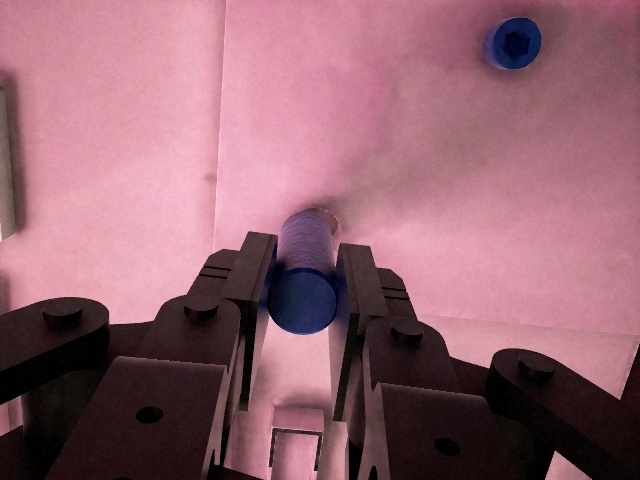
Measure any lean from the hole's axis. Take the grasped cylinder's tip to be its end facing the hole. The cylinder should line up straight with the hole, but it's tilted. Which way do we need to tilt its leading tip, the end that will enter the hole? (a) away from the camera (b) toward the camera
b

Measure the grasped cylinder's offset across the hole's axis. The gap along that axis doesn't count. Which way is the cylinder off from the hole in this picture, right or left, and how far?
Left, 2.7 mm

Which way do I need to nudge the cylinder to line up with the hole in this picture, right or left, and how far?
Right, 2.7 mm

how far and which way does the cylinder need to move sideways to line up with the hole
2.7 mm right
